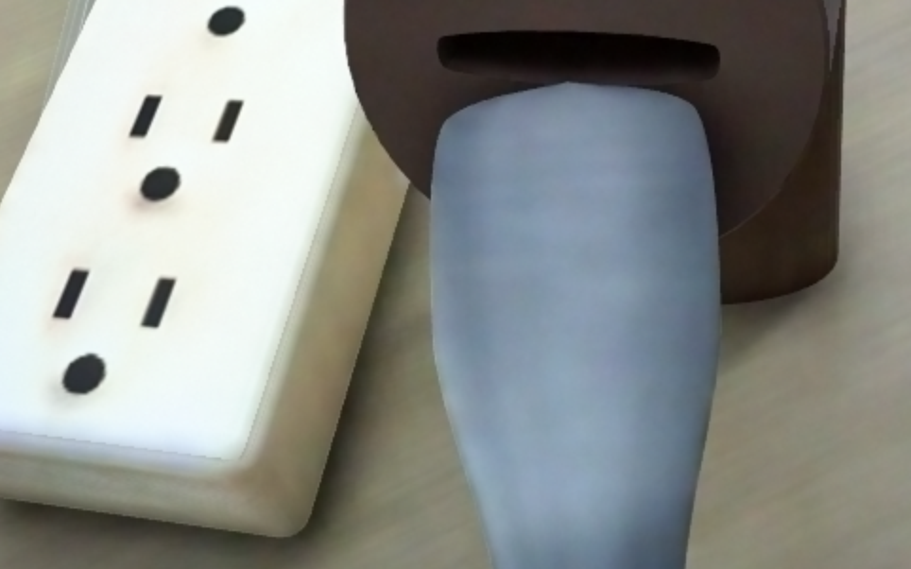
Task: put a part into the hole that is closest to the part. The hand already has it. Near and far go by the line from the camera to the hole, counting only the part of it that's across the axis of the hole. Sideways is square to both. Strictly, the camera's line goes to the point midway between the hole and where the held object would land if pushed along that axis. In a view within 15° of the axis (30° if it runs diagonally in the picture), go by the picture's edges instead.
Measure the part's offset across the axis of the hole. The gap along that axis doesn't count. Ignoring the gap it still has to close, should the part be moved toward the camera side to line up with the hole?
Yes
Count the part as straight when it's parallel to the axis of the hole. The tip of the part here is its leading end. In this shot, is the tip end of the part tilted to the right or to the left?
It's tilted to the left.
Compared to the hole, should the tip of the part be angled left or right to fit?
Right.
